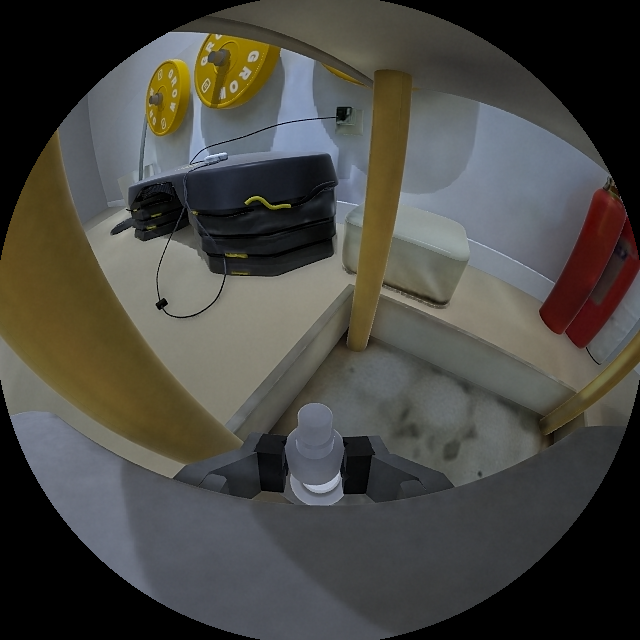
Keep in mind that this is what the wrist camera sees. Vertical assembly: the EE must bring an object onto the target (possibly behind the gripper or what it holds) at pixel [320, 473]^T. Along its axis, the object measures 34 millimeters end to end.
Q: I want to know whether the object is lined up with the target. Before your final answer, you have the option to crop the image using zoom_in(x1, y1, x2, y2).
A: zoom_in(250, 390, 390, 530)
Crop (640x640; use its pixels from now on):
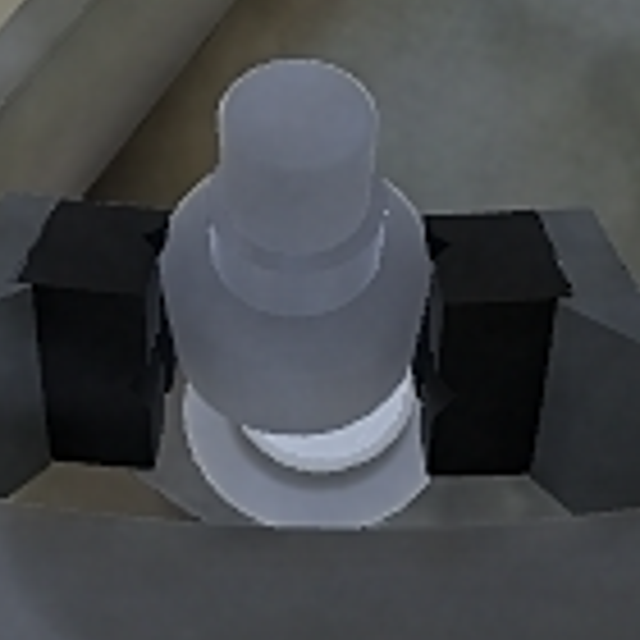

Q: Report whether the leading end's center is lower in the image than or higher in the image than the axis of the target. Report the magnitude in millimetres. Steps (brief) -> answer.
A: Leading end at [294, 329], target at [323, 382]
Gap along the axis ≈ 3.8 mm
Pushed straight on, it lands at [295, 334]
Its miss has a component of 48.0 px toward the top of the picture
Scale that way ≈ 10.0 px/mm
Offset = 48.0 / 10.0 = 4.8 mm
So: higher, 4.8 mm

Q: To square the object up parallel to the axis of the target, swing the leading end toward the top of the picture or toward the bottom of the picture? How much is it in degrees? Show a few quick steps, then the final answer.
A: Leading end at [294, 329]
30 mm back along its center line: [297, 143]
If it were straight, that would be at [289, 272]
The difference has a component of 135.0 px toward the top of the picture
At about 14.07 px/mm, that's 135.0 / 14.07 = 9.6 mm
Its rear end leans asin(9.6 / 30) = 19° that way, so its leading end points toward the bottom of the picture
So: up, 19°

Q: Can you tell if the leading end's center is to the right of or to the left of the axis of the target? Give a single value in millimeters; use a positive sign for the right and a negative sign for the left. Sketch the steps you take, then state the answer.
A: Leading end at [294, 329], target at [323, 382]
Gap along the axis ≈ 3.8 mm
Pushed straight on, it lands at [295, 334]
Its miss has a component of 27.8 px to the left
Scale that way ≈ 10.83 px/mm
Offset = 27.8 / 10.83 = 2.6 mm
So: -2.6
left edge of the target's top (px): [233, 381]
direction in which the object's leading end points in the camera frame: [-0.02, 0.89, 0.46]
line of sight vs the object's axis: 26°
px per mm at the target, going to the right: 10.9
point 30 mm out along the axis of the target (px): [328, 350]
